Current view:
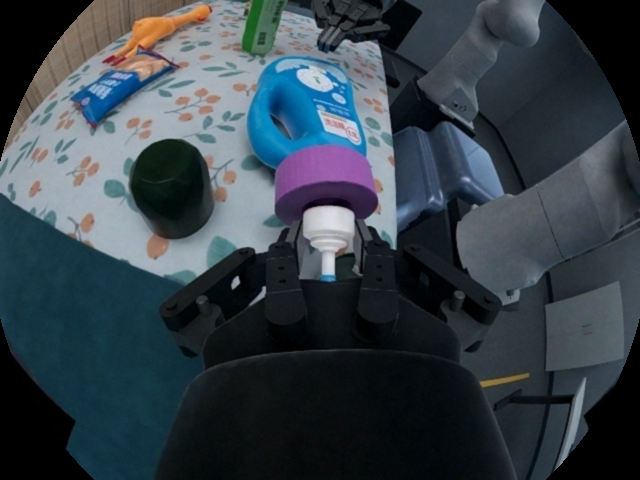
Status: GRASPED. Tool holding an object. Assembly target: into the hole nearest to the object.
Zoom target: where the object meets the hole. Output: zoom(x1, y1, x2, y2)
zoom(260, 150, 400, 290)
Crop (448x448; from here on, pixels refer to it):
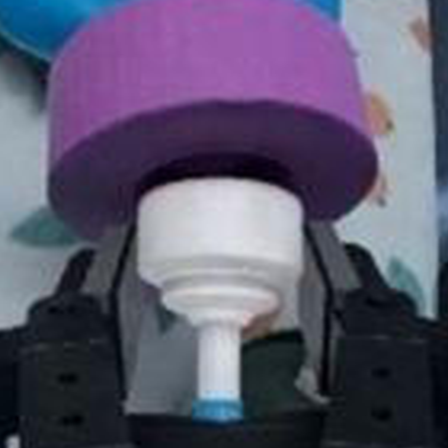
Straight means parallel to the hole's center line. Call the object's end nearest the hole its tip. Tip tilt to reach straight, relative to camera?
6.3° away from the camera.
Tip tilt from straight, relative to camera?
6.3° toward the camera.
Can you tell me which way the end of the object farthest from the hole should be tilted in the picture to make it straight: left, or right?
Right
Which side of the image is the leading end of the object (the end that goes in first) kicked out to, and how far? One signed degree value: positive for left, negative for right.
-5.9°
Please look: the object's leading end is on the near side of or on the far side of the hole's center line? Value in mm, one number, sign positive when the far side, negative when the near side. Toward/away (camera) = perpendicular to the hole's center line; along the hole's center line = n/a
-2
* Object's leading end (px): [220, 207]
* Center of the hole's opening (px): [214, 195]
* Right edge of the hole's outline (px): [298, 187]
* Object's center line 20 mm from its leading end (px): [219, 297]
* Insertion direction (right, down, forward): [-0.08, -0.94, 0.34]
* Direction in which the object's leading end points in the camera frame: [0.02, -0.97, 0.23]
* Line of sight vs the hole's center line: 63.0°
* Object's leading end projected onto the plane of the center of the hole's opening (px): [218, 189]
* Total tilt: 8.6°
